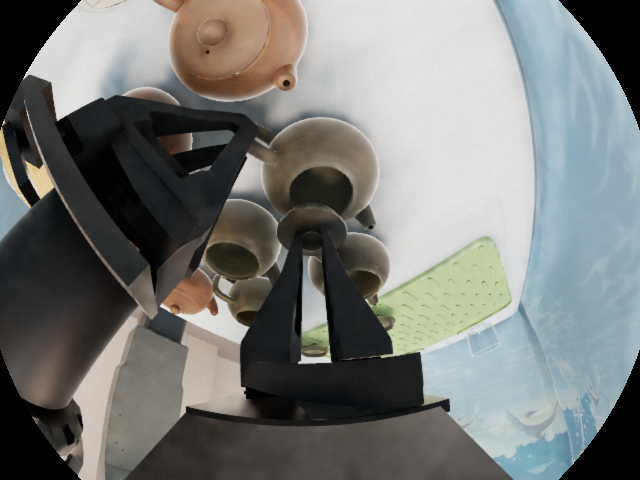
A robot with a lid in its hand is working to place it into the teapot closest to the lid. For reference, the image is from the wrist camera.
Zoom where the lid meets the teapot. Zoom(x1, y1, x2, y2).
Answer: zoom(240, 150, 390, 300)
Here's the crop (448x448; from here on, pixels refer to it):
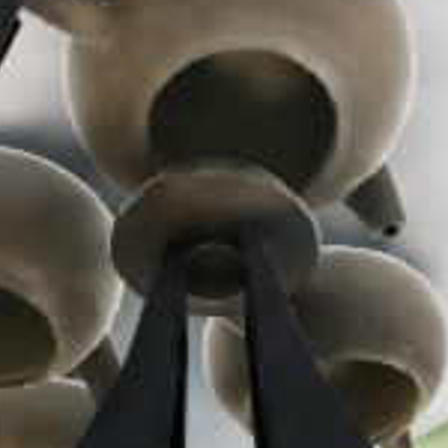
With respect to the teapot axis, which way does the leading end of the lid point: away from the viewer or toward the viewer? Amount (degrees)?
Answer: 5° toward
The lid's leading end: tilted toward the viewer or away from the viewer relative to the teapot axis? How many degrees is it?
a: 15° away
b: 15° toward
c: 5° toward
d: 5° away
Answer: c
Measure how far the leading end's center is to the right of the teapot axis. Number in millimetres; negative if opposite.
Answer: -6
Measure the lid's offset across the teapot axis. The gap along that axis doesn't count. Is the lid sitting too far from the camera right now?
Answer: Yes
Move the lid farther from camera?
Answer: No
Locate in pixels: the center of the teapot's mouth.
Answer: (241, 134)
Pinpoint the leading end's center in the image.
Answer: (214, 218)
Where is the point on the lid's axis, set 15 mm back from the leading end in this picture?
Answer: (214, 271)
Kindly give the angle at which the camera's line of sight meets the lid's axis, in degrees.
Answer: 46
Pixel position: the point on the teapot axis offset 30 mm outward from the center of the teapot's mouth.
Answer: (246, 232)
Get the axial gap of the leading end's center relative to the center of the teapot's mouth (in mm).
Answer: 3
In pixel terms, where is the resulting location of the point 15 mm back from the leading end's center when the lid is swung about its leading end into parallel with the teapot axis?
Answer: (214, 266)
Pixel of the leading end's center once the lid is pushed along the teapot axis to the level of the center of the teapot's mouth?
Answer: (214, 209)
